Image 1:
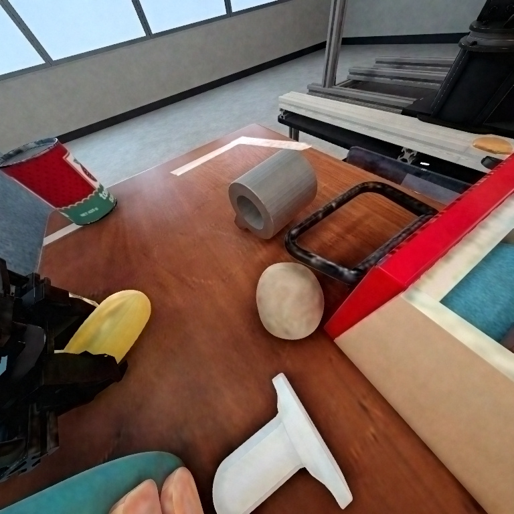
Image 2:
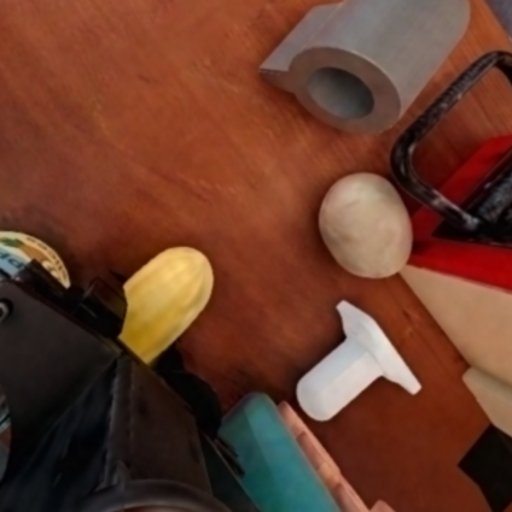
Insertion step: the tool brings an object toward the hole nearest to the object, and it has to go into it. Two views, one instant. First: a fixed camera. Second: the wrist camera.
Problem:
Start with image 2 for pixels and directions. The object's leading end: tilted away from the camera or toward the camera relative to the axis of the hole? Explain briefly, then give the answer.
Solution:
If it were straight, the object would be seen about 91° from end-on
It's seen about 112° from end-on
Its tail end leans 112 - 91 = 21° away from the camera, so its leading end points toward the camera
Final answer: Toward
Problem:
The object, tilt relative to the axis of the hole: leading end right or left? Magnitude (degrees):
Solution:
7° right
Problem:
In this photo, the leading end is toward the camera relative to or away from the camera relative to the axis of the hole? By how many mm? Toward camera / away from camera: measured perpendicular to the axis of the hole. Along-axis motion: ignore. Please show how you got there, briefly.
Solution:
Image 2: leading end at [204, 258], hole at [338, 94]
Image 1: leading end at [139, 293], hole at [249, 213]
Let g be the gap along the axis, d the offset away from image 2's camera, and s the offset to the right in image 2
s ≈ 0.1 mm
In image 2 it looks 76.8 mm out along the axis: 0.81 g + 0.59 d = 76.8
In image 1 it looks -2.5 mm across the axis (down is positive): 0.89 d + 0.46 s = -2.5
Solving: g = 96.9 mm, d = -2.9 mm
Final answer: 2.9 mm toward
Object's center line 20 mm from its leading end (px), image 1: [121, 318]
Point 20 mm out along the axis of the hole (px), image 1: [231, 227]
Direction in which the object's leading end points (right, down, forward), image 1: [0.60, -0.80, -0.02]
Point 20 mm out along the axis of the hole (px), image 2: [312, 125]
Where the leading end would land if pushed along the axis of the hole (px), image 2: [340, 91]
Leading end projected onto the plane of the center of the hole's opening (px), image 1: [248, 210]
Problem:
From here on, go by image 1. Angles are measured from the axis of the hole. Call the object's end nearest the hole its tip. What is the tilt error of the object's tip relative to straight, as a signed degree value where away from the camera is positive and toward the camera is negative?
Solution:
-16°
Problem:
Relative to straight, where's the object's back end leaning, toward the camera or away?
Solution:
It's leaning away from the camera.
